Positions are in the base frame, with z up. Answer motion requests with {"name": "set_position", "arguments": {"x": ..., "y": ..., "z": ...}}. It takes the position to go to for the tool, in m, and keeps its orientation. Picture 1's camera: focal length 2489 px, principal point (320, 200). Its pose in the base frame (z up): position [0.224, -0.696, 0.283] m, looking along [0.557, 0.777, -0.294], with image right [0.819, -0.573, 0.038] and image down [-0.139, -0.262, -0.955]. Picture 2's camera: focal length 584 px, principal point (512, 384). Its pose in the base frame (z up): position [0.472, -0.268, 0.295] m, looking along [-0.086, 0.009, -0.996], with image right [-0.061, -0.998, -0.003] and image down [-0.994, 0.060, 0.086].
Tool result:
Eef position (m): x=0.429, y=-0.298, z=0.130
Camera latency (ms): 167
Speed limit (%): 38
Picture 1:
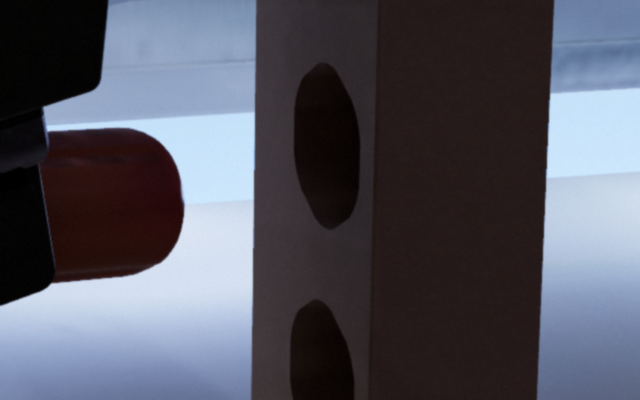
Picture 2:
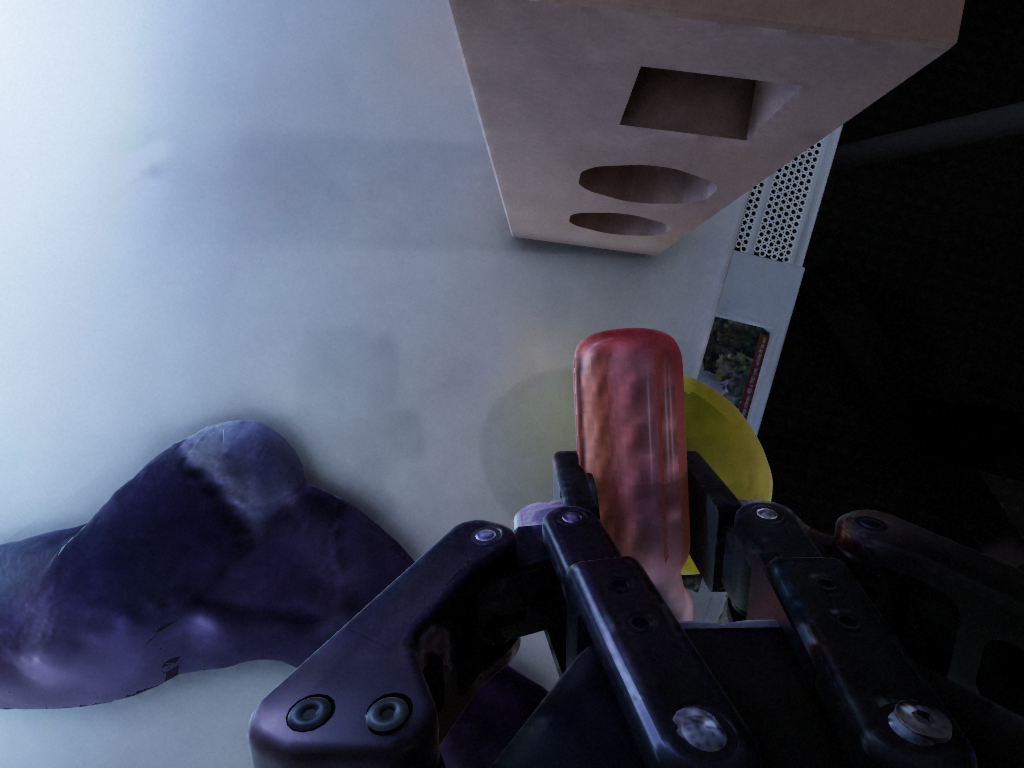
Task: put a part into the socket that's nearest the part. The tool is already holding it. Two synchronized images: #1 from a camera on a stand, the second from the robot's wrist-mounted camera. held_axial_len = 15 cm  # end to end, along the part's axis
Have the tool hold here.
{"name": "set_position", "arguments": {"x": 0.429, "y": -0.298, "z": 0.130}}

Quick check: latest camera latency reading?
167 ms

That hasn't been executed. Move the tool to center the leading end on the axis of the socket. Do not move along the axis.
{"name": "set_position", "arguments": {"x": 0.429, "y": -0.296, "z": 0.137}}
